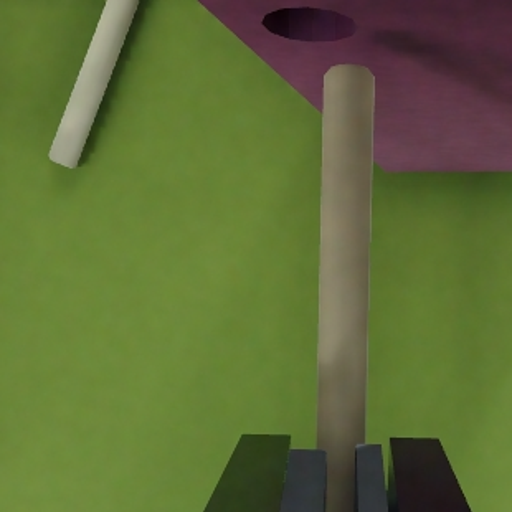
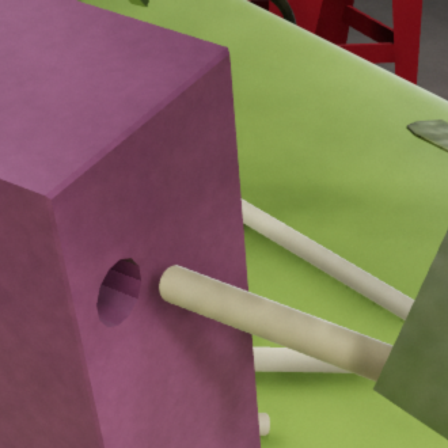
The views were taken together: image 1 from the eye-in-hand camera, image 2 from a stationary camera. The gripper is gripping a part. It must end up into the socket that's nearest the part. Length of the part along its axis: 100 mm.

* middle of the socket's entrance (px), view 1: (309, 25)
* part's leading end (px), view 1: (349, 70)
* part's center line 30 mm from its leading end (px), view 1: (341, 433)
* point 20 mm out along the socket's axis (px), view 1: (299, 265)
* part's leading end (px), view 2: (167, 281)
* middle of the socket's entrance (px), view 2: (119, 293)
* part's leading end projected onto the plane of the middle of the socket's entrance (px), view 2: (138, 270)
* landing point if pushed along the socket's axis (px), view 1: (351, 20)

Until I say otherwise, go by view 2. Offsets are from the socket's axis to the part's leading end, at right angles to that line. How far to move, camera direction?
2.2 mm toward the camera.

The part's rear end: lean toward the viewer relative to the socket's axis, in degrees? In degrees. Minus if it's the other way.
-1

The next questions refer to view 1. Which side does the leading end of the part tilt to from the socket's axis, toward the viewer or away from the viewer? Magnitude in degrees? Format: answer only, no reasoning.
0°
